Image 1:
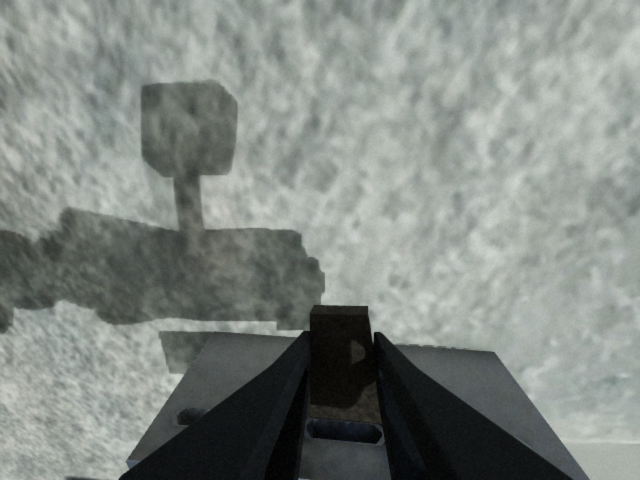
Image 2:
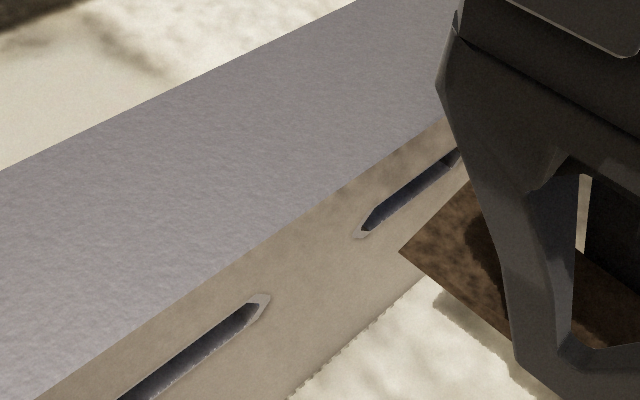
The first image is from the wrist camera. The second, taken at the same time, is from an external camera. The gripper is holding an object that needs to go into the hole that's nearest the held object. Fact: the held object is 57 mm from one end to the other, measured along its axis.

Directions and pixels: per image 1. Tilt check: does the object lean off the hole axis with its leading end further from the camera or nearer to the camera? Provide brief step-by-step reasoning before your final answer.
If it were straight, the object would be seen about 33° from end-on
It's seen about 42° from end-on
Its rear end leans 42 - 33 = 9° further from the camera, so its leading end points nearer to the camera
So: nearer

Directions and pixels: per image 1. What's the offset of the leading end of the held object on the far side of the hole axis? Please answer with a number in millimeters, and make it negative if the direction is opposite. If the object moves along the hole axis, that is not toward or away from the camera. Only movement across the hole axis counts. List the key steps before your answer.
Image 1: leading end at (345, 419), hole at (343, 431)
Image 2: leading end at (439, 209), hole at (415, 187)
Let g be the gap along the axis, d the offset away from image 1's camera, and s the offset to the right in image 1
s ≈ 0.3 mm
In image 1 it looks 4.5 mm out along the axis: 0.51 g + 0.86 d = 4.5
In image 2 it looks 7.2 mm out along the axis: 0.94 g + 0.23 d - 0.24 s = 7.2
Solving: g = 7.6 mm, d = 0.8 mm
So: 0.8

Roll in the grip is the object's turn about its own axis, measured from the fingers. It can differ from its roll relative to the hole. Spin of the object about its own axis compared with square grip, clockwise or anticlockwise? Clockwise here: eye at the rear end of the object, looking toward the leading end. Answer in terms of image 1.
clockwise

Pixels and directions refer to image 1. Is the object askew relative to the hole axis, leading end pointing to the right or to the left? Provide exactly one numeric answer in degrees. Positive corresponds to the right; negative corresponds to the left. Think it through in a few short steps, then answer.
Leading end at (345, 419)
50 mm back along its center line: (341, 322)
If it were straight, that would be at (353, 336)
The difference has a component of 13.5 px to the left
At about 2.44 px/mm, that's 13.5 / 2.44 = 5.5 mm
Its rear end leans asin(5.5 / 50) = 6° that way, so its leading end points to the right
So: 6
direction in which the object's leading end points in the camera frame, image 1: [0.06, 0.98, 0.20]
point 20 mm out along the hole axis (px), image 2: (485, 239)
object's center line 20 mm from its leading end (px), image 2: (511, 266)
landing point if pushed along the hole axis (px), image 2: (413, 190)
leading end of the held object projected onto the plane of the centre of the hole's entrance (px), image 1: (344, 429)
